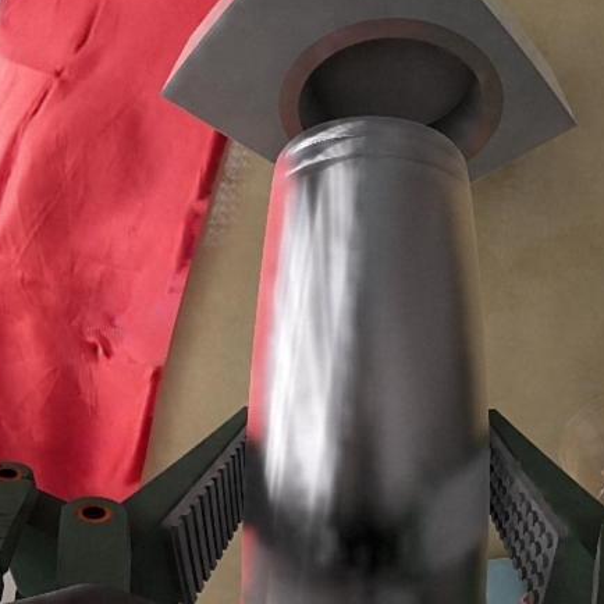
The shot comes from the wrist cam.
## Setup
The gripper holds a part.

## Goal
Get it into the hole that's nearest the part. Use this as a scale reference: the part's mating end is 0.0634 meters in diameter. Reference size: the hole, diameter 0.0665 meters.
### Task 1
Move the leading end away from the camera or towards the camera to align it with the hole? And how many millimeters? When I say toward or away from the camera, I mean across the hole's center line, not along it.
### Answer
towards, 6 mm
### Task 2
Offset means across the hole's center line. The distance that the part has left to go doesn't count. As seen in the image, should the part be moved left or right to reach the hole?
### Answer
Right
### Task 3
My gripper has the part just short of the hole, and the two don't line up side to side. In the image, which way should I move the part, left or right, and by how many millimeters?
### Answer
Right, 8 mm
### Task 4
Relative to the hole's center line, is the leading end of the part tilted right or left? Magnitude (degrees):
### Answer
0 degrees
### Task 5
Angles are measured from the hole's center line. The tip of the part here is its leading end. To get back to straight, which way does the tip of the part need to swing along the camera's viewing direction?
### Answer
Away from the camera
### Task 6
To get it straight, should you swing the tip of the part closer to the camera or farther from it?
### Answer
farther
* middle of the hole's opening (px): x=391, y=116
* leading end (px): x=371, y=171
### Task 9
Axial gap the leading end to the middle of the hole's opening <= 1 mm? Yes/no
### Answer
no
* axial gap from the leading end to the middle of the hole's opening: 20 mm
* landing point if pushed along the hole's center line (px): x=371, y=128
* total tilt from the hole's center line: 7 degrees
